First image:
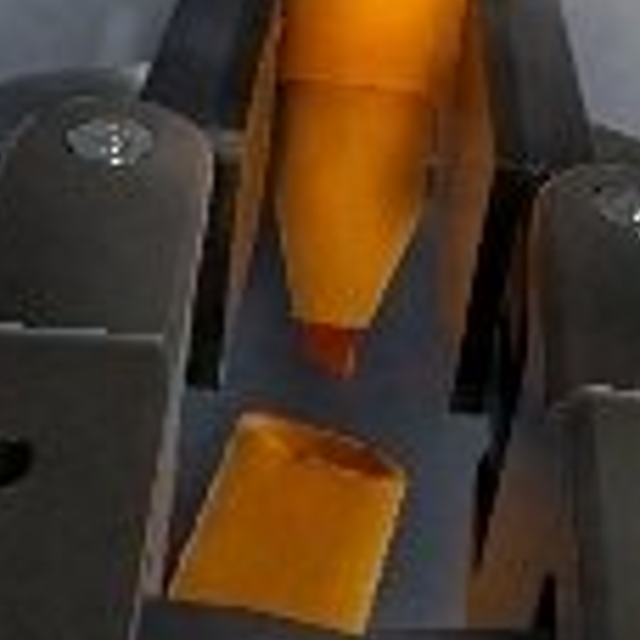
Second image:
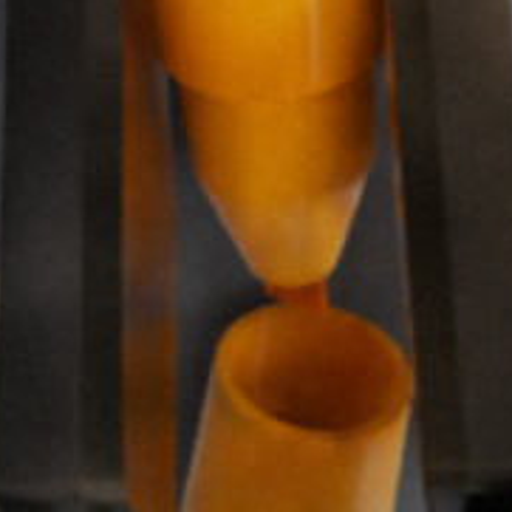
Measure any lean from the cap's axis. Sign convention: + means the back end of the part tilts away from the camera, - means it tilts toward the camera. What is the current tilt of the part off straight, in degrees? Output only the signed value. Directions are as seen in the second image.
-3.0

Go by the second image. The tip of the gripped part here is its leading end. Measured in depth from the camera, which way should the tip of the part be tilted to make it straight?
Toward the camera

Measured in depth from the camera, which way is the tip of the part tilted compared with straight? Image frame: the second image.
Away from the camera

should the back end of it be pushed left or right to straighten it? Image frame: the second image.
right

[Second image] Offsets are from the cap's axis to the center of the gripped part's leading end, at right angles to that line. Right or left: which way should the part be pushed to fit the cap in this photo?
It should be pushed to the right.

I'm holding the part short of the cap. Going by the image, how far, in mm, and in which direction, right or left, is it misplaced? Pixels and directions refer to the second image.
2 mm, left
